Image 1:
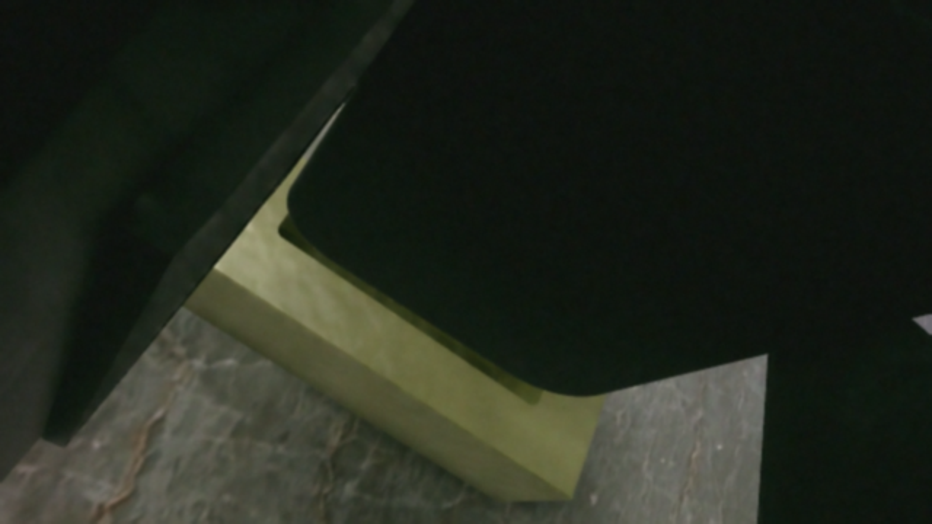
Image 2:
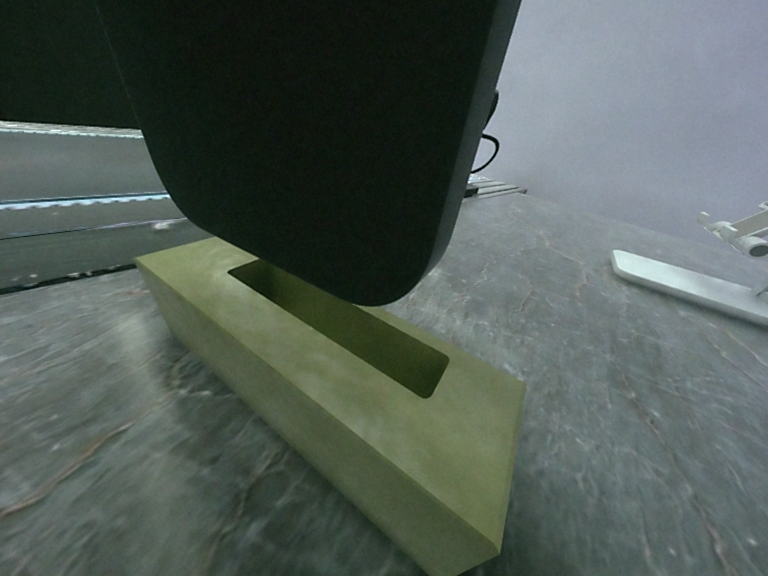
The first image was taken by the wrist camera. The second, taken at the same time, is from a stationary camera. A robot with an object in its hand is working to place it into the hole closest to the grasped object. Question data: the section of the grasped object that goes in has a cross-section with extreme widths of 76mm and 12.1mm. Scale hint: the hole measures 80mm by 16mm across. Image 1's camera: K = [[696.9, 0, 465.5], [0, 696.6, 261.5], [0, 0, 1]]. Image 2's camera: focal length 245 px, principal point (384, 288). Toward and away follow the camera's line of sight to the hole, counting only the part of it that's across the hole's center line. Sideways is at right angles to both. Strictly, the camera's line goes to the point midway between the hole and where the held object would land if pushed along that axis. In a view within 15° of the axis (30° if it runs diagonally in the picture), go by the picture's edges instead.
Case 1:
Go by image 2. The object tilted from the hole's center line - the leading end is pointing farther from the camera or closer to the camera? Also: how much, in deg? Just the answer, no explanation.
1.0° closer
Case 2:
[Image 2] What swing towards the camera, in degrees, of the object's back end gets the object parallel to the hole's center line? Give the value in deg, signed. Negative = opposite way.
1.0
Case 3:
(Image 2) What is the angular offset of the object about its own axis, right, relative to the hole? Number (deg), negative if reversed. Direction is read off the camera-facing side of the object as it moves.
1.5
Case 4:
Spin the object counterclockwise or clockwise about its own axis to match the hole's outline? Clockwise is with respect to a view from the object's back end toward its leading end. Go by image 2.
clockwise
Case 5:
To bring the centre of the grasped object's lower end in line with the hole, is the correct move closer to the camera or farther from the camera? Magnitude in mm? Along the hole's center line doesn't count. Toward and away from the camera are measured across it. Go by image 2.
2.9 mm farther
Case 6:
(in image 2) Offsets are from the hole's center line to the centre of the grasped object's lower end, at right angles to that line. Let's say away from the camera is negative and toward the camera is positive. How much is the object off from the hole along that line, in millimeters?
+2.9 mm
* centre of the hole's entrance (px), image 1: (426, 299)
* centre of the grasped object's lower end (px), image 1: (433, 299)
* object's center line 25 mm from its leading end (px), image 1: (490, 263)
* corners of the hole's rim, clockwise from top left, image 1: (309, 183), (556, 357), (536, 408), (274, 232)
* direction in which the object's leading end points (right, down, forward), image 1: [-0.47, 0.31, 0.83]
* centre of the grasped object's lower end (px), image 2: (280, 253)
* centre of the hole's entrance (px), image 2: (324, 309)
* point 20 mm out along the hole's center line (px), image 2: (323, 252)
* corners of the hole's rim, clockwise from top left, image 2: (224, 271), (264, 256), (451, 358), (428, 402)
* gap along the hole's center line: 21.5 mm
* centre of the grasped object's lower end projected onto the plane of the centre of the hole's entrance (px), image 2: (288, 319)
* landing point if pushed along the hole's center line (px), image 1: (394, 321)
